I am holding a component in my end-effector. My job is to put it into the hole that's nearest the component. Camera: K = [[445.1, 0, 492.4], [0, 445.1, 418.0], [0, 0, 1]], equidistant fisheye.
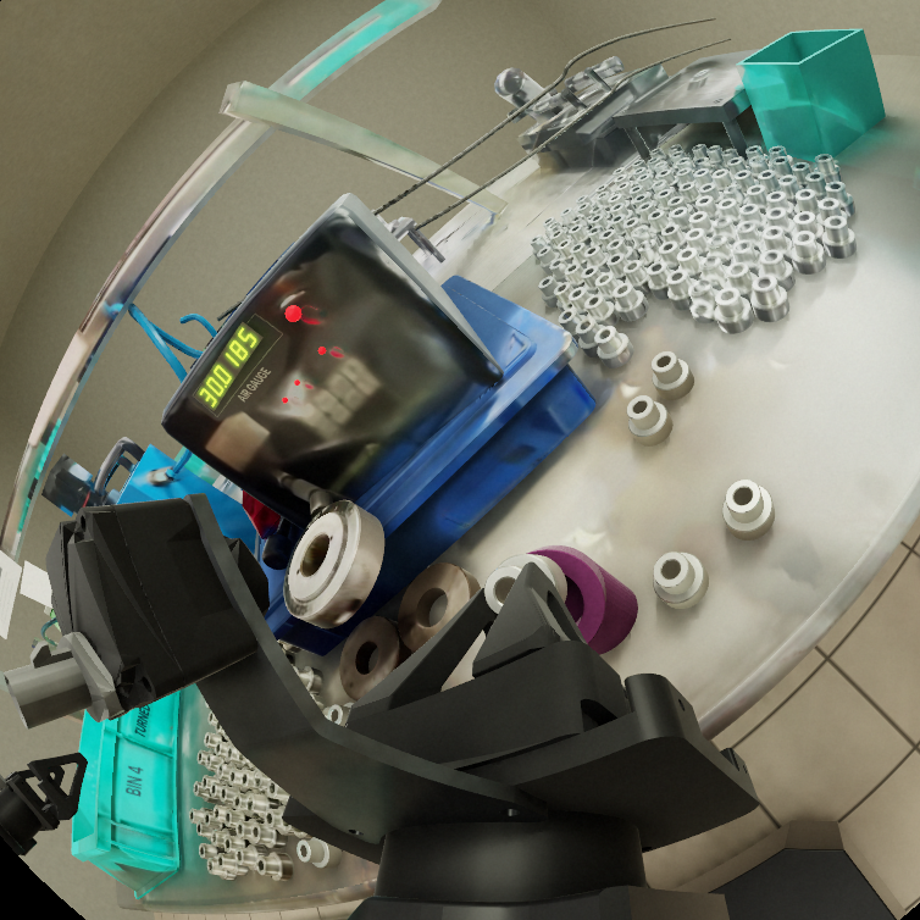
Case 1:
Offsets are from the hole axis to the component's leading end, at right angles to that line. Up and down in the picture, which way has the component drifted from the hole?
Up

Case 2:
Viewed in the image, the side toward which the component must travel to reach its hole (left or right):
Right

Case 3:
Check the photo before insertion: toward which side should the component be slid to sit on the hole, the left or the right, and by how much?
The right, 4.6 mm

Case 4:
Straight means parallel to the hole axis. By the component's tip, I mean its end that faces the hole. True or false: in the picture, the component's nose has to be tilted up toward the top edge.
True

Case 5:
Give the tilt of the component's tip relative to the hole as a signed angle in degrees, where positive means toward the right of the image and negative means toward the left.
+12°

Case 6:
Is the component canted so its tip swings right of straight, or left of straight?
Right

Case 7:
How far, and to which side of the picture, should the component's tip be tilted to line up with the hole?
12° to the left
